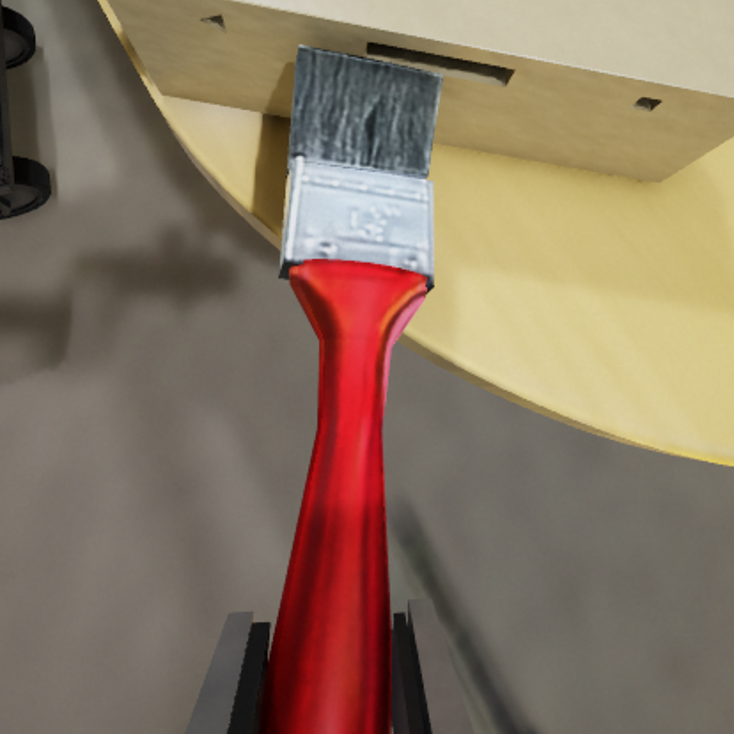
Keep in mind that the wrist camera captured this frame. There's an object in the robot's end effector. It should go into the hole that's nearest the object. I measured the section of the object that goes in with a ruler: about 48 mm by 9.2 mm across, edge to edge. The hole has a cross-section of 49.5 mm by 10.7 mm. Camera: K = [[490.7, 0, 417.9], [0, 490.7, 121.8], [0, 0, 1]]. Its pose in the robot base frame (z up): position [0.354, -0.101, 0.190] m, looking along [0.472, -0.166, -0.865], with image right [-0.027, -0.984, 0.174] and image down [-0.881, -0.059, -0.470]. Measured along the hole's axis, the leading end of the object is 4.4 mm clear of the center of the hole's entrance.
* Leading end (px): (370, 68)
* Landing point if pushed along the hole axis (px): (373, 57)
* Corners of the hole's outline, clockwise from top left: (366, 40), (515, 69), (505, 87), (364, 60)
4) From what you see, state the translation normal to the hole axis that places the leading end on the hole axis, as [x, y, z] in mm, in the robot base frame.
[-3.1, -21.6, 3.4]
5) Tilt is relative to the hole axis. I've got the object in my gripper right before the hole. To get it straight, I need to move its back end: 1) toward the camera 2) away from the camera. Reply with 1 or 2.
2
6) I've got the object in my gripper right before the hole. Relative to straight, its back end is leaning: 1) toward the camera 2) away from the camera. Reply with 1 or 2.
1
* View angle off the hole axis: 53.6°
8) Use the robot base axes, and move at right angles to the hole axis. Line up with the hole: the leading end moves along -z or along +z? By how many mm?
3.4 mm +z
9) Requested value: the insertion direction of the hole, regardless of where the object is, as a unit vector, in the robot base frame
[0.99, -0.14, 0.00]
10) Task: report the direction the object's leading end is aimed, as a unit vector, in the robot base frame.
[0.99, -0.03, -0.15]
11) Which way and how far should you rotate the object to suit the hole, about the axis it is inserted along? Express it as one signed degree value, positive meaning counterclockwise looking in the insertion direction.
+8.9°
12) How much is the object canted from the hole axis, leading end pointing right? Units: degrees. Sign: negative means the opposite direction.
-6.8
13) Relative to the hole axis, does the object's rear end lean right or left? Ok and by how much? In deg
6.8° right
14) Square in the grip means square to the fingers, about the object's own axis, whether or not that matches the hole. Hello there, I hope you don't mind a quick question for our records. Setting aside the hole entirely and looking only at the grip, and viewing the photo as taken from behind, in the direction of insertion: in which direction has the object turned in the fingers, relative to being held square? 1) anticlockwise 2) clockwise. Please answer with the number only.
2
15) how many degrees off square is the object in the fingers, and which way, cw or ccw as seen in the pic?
9.3° cw
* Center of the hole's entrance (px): (438, 64)
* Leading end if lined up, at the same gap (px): (437, 75)
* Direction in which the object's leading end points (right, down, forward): [-0.02, -0.80, 0.60]
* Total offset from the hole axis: 22.1 mm
